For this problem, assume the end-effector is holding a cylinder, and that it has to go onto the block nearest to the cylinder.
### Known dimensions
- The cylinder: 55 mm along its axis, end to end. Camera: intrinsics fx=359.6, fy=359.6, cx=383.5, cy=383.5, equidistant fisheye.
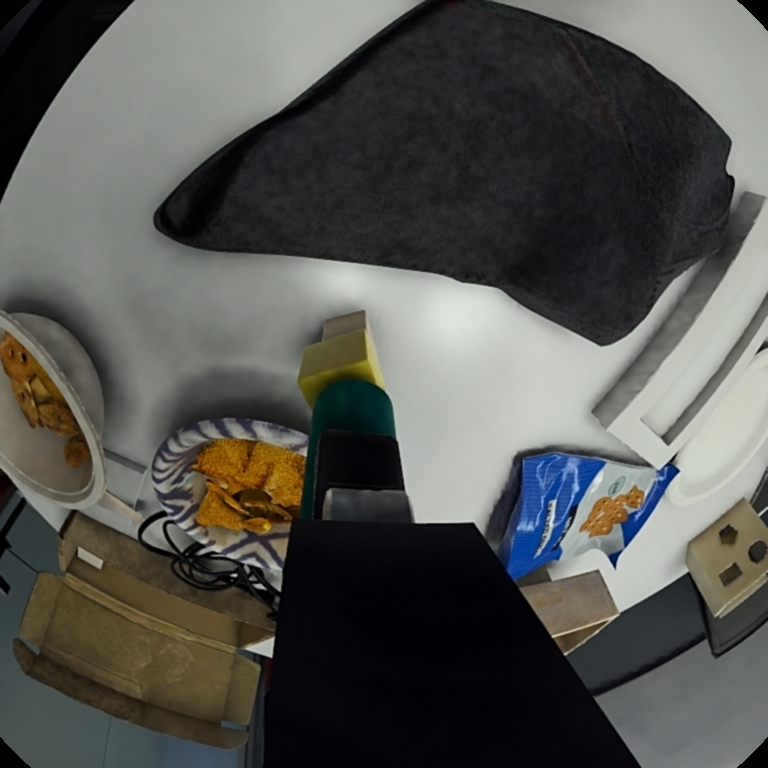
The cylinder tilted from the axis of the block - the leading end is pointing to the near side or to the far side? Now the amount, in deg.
Near side, 3.8 degrees

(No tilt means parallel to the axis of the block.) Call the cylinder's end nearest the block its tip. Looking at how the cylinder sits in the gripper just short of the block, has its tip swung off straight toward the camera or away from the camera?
Its tip has swung 3.8° toward the camera.

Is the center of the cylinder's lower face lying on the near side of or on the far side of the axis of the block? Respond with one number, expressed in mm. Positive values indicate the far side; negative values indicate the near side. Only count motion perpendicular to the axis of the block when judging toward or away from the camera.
-0.5

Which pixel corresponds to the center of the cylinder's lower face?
(353,411)

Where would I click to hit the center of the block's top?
(344,401)

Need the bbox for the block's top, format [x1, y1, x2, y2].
[295, 360, 390, 437]

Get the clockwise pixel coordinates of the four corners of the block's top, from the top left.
(295,381), (369,360), (390,420), (323,437)

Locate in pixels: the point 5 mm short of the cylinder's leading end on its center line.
(353,419)

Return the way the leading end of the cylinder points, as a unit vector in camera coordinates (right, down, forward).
[-0.08, -0.59, 0.81]

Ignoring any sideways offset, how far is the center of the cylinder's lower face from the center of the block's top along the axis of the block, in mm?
7.0 mm

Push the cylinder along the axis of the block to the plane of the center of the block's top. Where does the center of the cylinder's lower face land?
(353,400)

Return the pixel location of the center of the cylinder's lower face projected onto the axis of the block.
(343,411)
